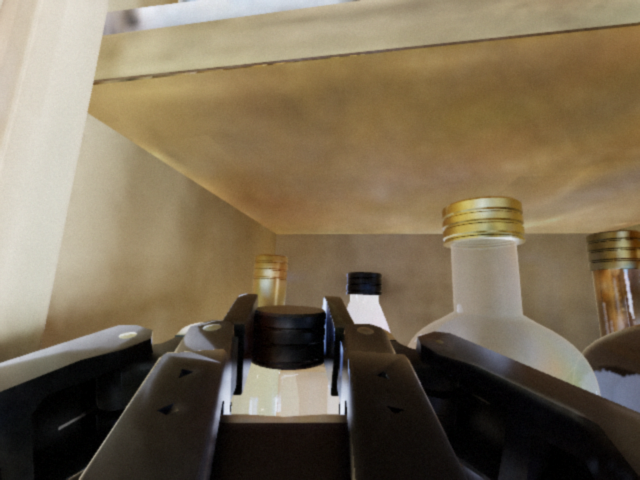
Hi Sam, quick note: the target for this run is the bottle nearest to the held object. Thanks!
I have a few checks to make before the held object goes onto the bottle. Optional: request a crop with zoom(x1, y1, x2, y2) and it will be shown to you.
zoom(200, 280, 380, 460)
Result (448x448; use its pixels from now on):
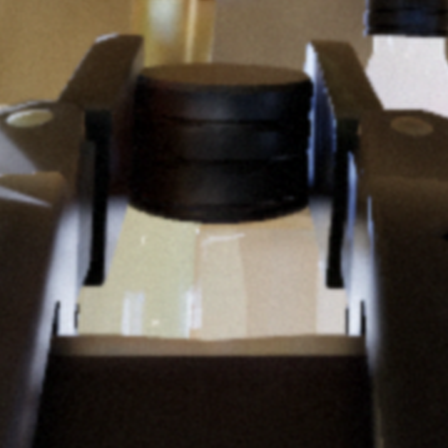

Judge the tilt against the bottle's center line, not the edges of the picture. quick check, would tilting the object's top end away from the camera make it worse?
no

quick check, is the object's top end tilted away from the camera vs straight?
no

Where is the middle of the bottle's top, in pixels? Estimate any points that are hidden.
(276, 232)

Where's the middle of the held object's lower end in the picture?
(219, 194)

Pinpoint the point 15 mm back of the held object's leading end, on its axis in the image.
(224, 97)

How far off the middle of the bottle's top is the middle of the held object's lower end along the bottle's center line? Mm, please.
5 mm

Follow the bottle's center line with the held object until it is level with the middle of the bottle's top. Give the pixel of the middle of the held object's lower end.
(217, 231)
